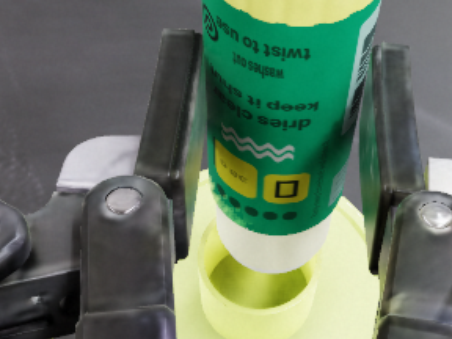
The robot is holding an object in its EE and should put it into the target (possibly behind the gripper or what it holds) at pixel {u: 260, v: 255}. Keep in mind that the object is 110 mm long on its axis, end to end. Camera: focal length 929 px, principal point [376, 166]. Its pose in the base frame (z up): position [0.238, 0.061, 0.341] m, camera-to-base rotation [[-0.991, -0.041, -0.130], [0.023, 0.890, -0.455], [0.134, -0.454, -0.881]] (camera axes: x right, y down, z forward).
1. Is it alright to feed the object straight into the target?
No. Swing the object's tail end 5 degrees towards the camera, pivoting on its lower end. Move the object 2 mm left and 5 mm towards the camera. Then slide it straight in.
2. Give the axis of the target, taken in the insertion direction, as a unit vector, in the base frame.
[0.00, 0.00, -1.00]
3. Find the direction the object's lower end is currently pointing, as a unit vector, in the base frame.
[0.00, 0.08, -1.00]
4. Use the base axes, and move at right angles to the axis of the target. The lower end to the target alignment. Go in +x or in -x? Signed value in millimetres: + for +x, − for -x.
3
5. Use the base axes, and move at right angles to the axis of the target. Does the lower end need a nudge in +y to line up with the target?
Yes
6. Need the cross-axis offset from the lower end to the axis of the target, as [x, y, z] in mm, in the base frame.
[2.6, 4.8, 0.0]
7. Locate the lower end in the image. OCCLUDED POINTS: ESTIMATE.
[272, 228]
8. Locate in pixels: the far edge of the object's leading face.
[276, 184]
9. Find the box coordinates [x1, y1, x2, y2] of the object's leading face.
[221, 184, 323, 275]
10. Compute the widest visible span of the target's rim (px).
113
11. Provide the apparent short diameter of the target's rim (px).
103
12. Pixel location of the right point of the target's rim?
[316, 259]
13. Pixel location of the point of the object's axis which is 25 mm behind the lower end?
[277, 175]
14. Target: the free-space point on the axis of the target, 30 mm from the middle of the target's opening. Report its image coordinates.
[263, 204]
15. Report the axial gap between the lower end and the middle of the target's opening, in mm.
6
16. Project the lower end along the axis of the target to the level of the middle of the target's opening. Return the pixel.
[271, 238]
